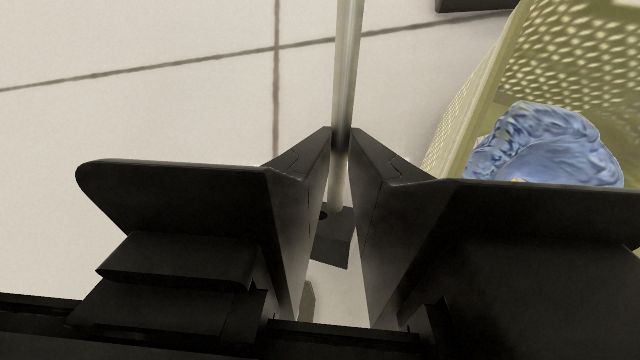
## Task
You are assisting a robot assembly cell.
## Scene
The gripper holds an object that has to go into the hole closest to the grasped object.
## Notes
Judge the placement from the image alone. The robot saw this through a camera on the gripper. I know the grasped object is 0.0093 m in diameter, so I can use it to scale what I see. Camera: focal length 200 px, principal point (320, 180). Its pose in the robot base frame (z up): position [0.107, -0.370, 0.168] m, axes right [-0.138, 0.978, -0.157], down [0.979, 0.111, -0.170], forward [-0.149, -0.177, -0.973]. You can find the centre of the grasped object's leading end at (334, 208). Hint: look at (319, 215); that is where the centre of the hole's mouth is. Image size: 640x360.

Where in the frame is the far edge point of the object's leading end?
(334, 203)

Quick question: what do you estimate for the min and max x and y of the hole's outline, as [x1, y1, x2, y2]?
[310, 210, 327, 220]

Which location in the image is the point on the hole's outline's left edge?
(310, 214)

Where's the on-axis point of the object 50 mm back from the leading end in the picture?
(341, 124)

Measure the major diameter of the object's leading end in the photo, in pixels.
16 px

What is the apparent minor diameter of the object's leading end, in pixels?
10 px

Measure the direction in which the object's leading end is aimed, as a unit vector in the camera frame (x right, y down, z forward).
[-0.02, 0.85, 0.53]

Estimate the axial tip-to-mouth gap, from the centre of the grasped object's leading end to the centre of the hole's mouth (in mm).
5.4 mm

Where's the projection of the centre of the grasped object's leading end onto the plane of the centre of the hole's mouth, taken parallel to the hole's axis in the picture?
(333, 216)

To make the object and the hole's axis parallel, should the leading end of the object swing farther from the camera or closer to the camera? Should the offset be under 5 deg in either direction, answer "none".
closer

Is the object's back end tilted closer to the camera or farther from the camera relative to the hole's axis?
closer

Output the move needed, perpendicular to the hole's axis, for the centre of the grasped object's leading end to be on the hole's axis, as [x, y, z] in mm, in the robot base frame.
[0.6, -8.9, 0.9]

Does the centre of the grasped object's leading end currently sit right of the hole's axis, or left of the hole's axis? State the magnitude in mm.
right, 9.0 mm

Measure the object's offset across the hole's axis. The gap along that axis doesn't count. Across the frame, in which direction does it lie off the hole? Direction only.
right

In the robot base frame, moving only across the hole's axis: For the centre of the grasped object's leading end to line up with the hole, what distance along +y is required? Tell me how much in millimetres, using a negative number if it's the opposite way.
-8.9

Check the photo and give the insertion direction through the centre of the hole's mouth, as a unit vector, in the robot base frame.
[0.85, 0.00, -0.53]
